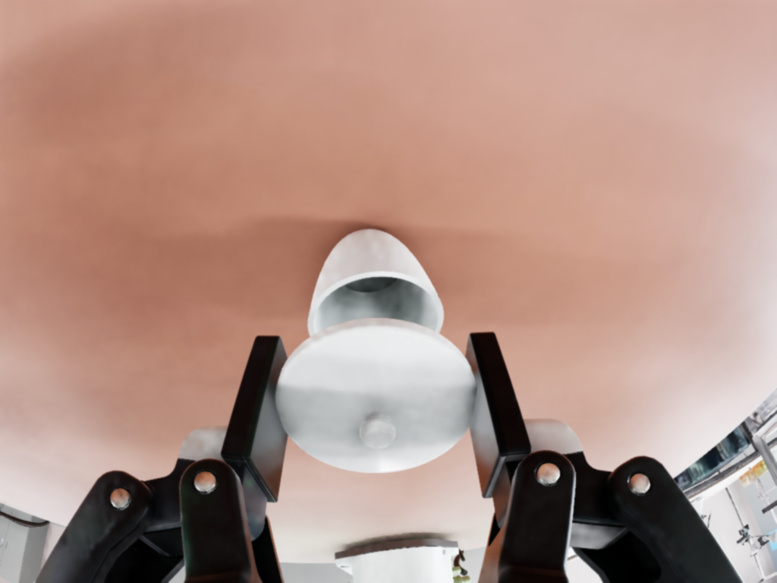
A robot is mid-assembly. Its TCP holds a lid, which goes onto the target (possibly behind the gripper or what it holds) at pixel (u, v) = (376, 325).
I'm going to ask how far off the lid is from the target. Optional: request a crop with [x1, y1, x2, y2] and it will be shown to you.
[250, 190, 590, 530]
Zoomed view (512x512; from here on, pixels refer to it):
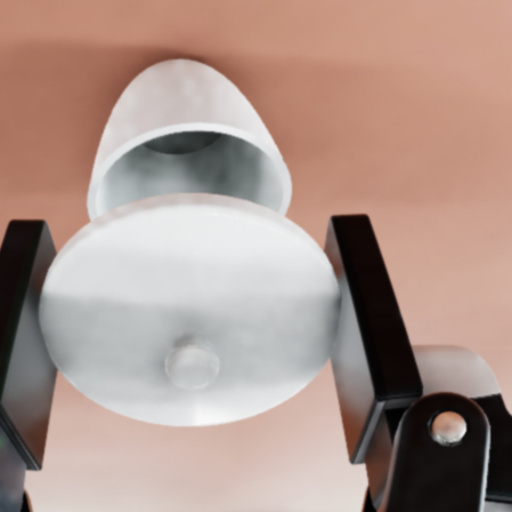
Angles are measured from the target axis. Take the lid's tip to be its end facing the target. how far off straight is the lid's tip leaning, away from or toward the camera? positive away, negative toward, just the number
+15°
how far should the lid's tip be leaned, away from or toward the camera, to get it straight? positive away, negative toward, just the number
-15°
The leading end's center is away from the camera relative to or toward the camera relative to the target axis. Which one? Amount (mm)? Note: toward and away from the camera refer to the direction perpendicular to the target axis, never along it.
Toward, 2.5 mm
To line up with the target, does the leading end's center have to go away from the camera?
Yes
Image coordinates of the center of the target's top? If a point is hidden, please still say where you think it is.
[191, 204]
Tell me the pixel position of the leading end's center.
[190, 319]
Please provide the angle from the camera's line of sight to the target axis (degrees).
46°
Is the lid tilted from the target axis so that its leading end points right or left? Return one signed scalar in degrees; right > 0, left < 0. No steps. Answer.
+3
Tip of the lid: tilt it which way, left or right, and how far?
3° to the left
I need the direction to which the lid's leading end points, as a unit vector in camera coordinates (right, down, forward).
[-0.04, -0.45, 0.89]
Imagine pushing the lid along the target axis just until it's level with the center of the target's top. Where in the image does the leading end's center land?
[177, 197]
